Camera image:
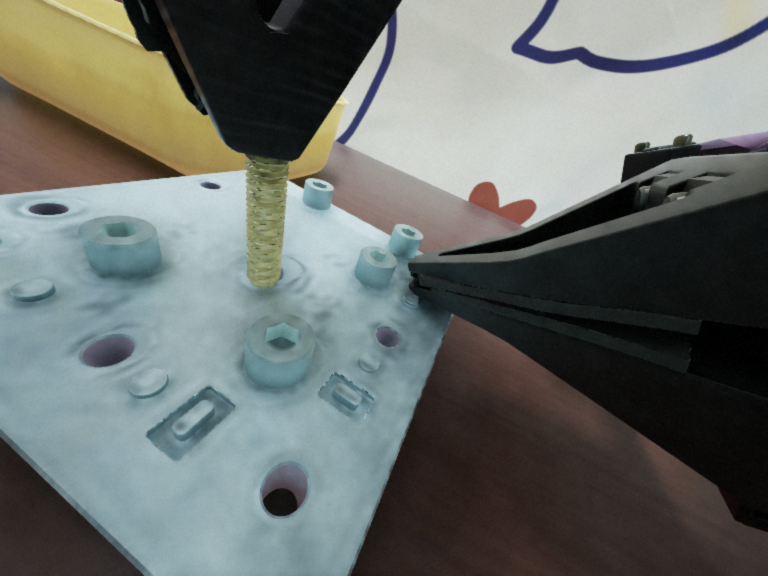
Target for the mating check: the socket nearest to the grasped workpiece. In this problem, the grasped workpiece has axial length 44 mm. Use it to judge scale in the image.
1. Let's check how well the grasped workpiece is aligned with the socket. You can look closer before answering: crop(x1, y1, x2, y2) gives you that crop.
crop(160, 170, 360, 370)
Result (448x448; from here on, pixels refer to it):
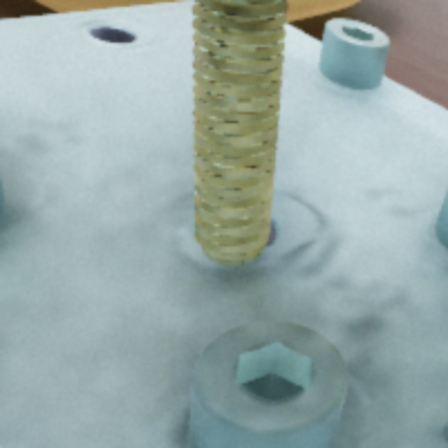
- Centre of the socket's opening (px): [243, 228]
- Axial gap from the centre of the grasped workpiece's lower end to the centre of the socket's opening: 1.6 mm
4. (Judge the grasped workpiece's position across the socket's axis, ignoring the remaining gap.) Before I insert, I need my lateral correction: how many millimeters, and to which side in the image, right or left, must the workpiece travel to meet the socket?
0.8 mm, right
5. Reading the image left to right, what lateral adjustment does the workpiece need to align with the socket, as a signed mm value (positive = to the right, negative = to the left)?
+0.8 mm
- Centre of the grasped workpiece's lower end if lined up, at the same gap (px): [244, 218]
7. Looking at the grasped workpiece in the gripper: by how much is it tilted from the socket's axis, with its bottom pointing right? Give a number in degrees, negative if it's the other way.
2
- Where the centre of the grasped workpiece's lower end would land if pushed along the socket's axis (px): [233, 260]
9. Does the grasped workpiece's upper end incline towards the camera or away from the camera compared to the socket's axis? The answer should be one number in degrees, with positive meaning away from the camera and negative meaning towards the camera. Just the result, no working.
0
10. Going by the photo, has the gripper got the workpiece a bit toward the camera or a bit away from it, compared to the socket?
A bit toward the camera, 6.3 mm.
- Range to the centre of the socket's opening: 8.3 cm
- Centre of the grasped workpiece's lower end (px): [234, 250]
